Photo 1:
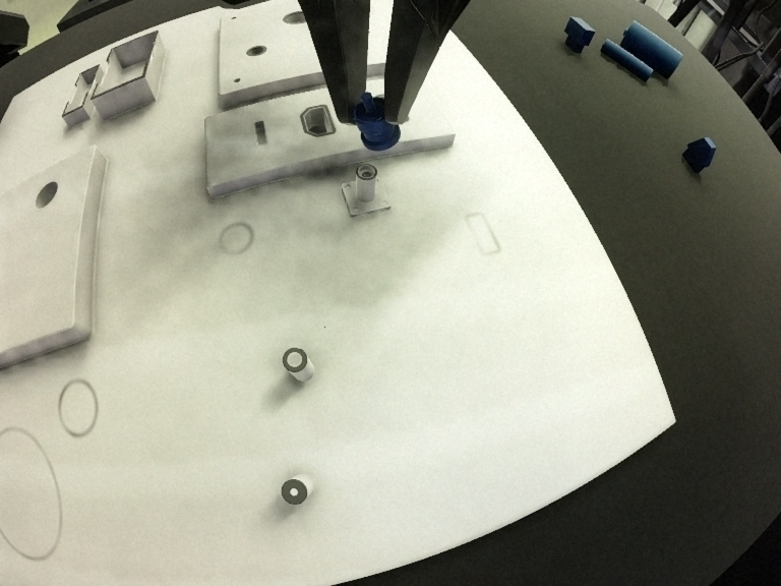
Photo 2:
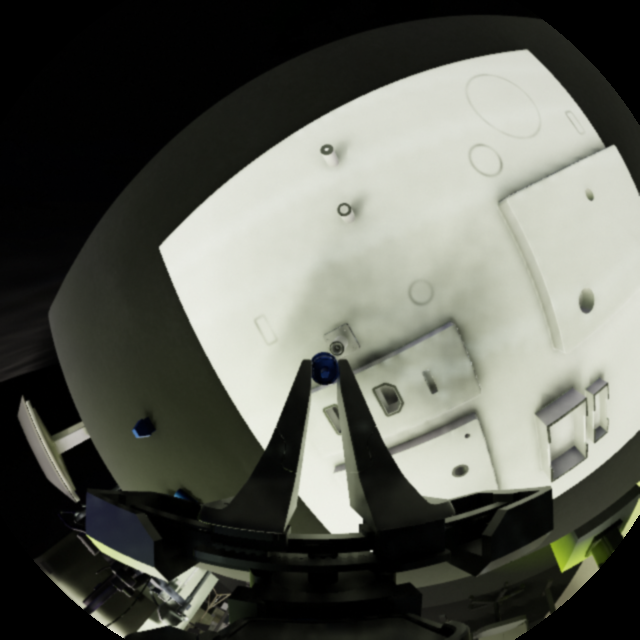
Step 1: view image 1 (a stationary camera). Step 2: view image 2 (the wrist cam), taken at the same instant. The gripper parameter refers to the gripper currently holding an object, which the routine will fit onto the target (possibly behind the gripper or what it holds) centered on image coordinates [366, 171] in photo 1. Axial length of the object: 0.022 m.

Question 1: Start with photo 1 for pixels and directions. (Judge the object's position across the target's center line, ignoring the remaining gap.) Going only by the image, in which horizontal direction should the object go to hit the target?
Leftward
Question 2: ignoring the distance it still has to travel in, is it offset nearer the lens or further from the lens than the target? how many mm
further from the lens, 4 mm
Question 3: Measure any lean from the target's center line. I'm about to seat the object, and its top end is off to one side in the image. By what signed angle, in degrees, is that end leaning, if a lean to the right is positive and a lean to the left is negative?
-16°
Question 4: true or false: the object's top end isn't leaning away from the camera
true
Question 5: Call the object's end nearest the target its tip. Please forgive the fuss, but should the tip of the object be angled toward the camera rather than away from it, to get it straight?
Yes
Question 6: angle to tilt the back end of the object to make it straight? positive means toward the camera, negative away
-6°
